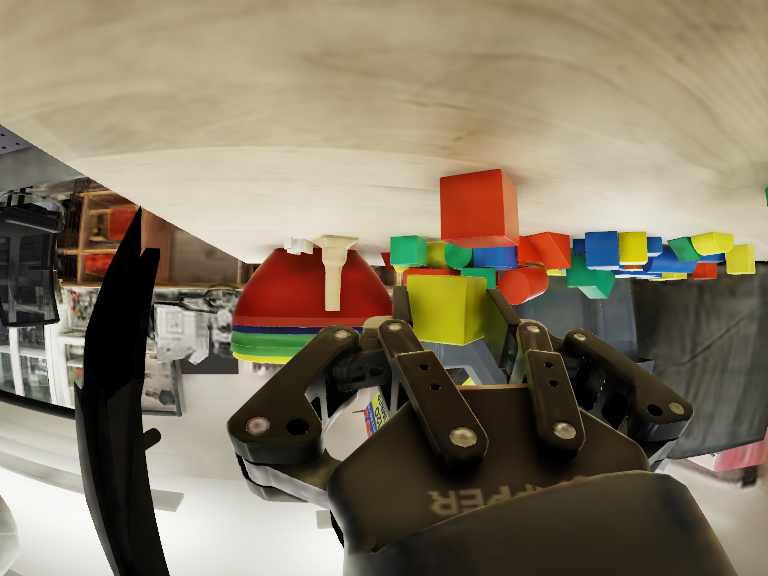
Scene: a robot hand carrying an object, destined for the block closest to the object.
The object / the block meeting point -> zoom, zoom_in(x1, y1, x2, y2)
zoom_in(290, 150, 550, 410)
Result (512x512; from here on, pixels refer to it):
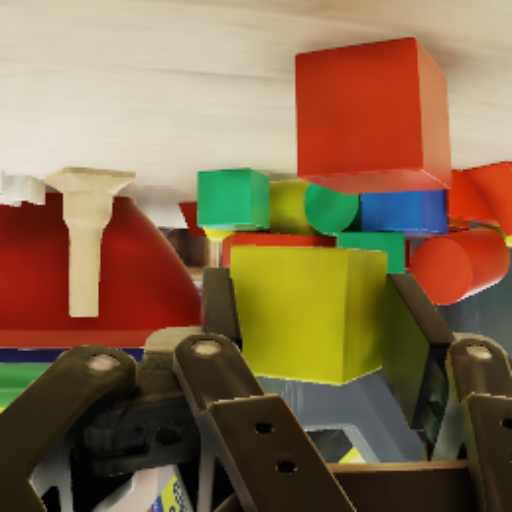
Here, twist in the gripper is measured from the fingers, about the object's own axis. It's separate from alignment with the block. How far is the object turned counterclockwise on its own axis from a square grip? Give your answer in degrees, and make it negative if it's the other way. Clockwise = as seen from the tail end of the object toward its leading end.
+34
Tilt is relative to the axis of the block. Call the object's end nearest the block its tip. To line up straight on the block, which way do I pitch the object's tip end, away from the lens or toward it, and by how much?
Away from the lens, 2°
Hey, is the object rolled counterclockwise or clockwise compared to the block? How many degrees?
clockwise, 1°
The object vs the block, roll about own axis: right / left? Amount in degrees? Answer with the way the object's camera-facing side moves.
right, 1°
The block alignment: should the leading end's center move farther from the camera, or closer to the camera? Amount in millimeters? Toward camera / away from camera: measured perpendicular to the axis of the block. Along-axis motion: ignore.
Unclear from this view: somewhere between 6.0 mm closer and 7.0 mm farther. I'd look again from closer, or from another side.
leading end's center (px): [313, 248]
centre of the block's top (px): [378, 184]
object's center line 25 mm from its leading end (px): [308, 353]
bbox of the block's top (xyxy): [294, 170, 453, 195]
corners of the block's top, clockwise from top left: [294, 178], [423, 170], [453, 189], [343, 195]
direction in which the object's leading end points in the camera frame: [0.03, -1.00, -0.02]
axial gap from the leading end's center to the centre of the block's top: 14.9 mm
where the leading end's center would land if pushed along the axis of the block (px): [312, 186]
